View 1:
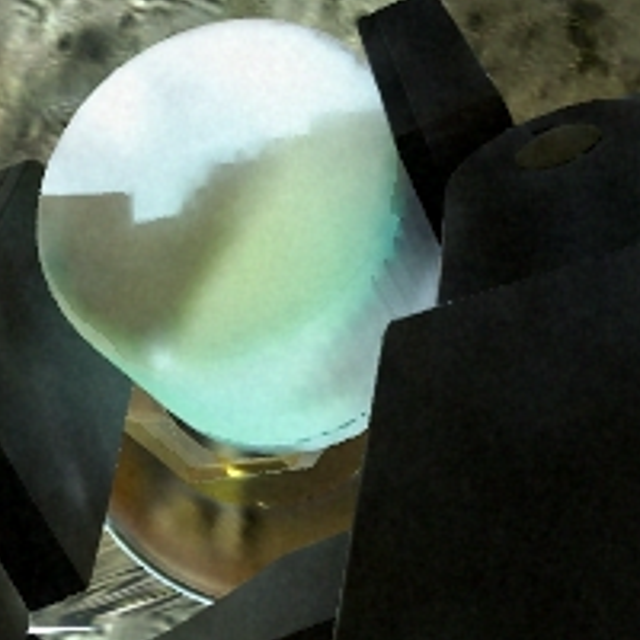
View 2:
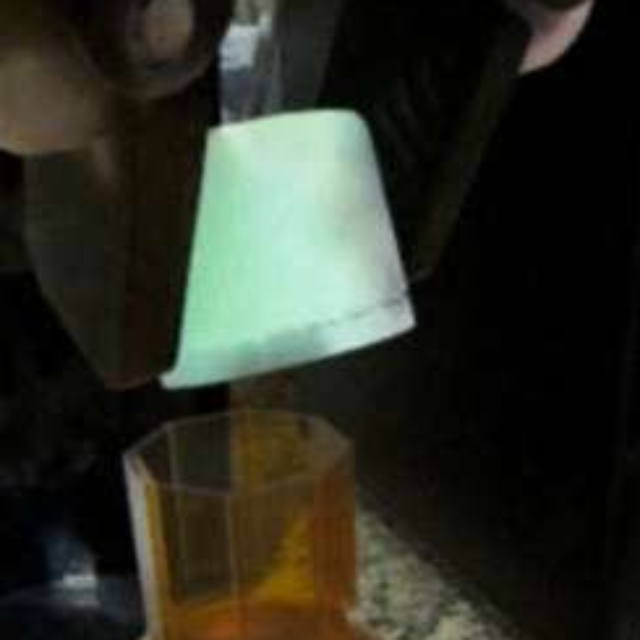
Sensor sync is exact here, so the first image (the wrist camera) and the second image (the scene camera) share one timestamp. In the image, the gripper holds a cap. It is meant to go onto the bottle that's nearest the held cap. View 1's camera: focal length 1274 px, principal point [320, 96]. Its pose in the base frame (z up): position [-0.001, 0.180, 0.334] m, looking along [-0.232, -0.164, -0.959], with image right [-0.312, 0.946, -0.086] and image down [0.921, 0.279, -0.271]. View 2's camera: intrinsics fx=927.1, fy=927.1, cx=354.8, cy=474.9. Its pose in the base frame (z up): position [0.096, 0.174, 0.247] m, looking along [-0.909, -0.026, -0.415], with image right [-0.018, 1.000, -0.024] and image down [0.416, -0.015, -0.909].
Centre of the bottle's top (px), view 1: [225, 347]
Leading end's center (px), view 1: [295, 287]
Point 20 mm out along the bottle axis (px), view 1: [189, 328]
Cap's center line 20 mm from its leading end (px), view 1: [236, 199]
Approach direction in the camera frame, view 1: [0.09, 0.27, 0.96]
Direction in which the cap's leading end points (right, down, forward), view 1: [0.22, 0.48, 0.85]
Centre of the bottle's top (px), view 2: [238, 447]
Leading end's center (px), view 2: [290, 353]
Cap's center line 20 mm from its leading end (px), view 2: [248, 184]
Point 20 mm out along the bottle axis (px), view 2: [224, 278]
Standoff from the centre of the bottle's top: 0.009 m
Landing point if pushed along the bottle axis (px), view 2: [294, 425]
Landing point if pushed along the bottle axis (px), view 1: [304, 298]
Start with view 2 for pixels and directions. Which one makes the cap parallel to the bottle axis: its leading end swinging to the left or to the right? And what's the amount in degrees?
Left, 10 deg
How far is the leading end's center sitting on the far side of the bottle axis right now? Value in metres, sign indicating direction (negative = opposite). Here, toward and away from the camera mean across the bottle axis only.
+0.006
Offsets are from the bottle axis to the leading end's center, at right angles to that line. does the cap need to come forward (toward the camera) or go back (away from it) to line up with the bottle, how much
forward, 6 mm
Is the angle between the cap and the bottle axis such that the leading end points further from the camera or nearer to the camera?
Nearer
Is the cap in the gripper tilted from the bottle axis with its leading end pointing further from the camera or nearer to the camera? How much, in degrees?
Nearer, 12 deg
